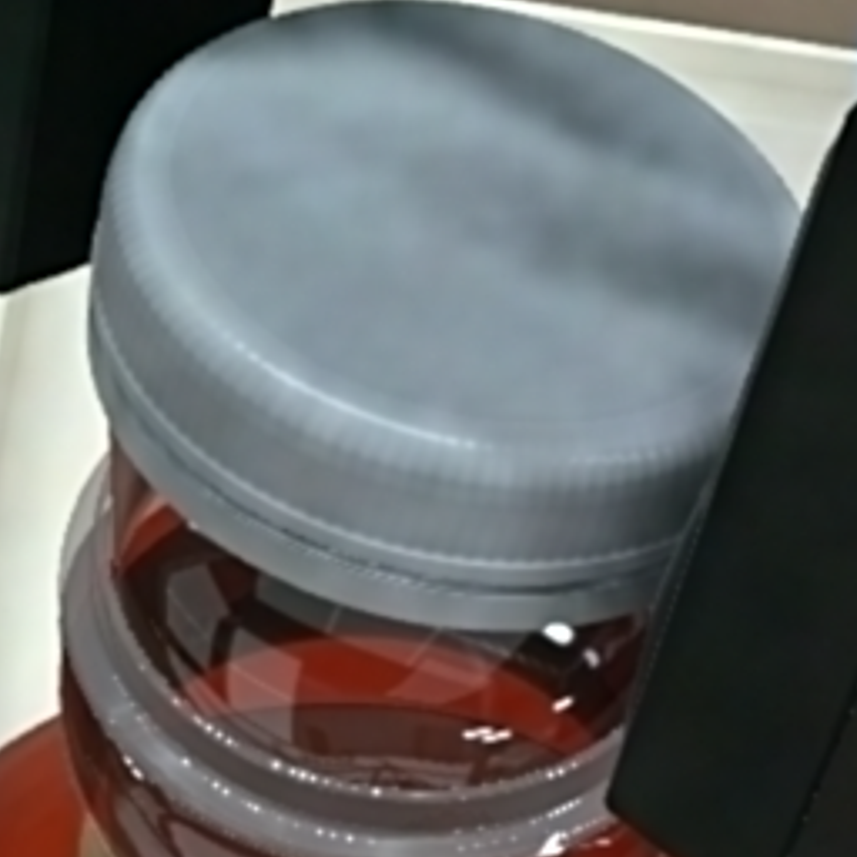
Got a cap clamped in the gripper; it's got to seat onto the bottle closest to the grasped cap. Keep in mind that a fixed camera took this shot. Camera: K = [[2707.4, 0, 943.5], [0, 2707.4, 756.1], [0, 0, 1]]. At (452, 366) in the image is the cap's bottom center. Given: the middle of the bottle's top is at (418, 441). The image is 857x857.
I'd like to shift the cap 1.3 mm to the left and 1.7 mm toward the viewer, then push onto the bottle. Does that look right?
No. Swing the cap's tail end 2.9° to the left and 5.5° toward the viewer, pivoting on its bottom. Then make that move, and push it straight on.
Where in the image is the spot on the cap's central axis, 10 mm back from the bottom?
(480, 234)
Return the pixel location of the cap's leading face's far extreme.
(478, 145)
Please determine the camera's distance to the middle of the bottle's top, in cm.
16.2 cm
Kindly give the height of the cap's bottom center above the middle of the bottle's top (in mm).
5.0
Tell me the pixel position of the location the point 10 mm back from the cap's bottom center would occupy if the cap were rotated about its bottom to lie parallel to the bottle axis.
(469, 244)
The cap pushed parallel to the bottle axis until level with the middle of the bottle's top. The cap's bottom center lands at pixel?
(444, 423)
